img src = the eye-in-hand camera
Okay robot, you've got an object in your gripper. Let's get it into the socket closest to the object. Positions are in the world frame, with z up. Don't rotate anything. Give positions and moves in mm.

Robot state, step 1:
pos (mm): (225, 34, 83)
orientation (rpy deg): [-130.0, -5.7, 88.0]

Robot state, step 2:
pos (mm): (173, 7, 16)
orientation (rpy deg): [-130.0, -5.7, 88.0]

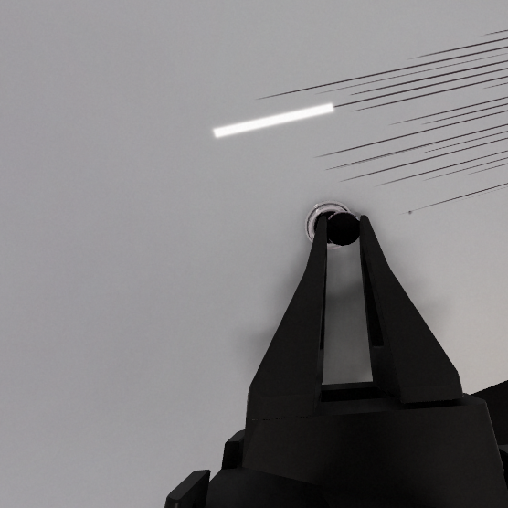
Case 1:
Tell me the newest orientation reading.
[-130.0, -5.7, 88.0]
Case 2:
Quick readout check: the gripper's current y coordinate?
7
